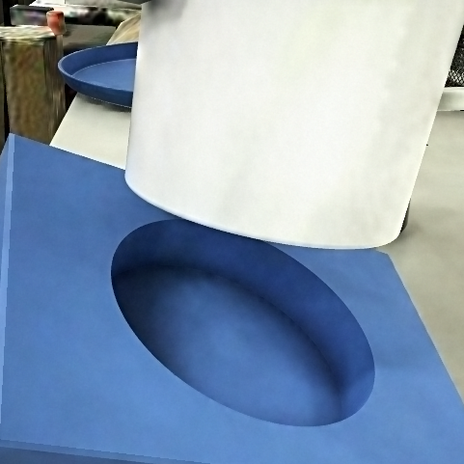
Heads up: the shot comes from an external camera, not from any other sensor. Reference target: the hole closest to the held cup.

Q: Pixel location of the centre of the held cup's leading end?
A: (265, 203)
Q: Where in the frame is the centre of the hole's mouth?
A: (252, 312)
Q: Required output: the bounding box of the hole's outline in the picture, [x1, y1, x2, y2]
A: [111, 219, 374, 426]
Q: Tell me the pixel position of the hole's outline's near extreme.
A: (205, 396)
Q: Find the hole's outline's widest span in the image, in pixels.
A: 292 px
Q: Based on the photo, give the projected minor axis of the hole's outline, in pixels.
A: 163 px
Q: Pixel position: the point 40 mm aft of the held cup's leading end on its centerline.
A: (299, 33)
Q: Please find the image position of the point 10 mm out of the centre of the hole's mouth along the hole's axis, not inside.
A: (271, 282)
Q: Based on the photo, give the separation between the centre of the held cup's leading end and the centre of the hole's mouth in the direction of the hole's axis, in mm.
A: 21 mm
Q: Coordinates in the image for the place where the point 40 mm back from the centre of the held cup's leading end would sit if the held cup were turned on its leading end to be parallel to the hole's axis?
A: (351, 61)
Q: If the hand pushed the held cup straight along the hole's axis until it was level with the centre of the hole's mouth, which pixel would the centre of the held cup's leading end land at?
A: (227, 268)
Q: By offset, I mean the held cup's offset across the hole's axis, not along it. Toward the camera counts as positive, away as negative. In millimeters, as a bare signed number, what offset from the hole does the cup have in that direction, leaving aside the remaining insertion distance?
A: -12
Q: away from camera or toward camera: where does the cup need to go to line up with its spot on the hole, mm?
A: toward camera, 12 mm
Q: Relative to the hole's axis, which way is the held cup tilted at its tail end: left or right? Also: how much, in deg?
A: left, 19°
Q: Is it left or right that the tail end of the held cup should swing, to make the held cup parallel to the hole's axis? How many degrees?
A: right, 19°
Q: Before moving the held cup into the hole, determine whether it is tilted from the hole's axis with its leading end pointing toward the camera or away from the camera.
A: toward
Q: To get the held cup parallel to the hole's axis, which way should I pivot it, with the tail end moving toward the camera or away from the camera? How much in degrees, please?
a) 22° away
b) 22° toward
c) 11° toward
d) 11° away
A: c
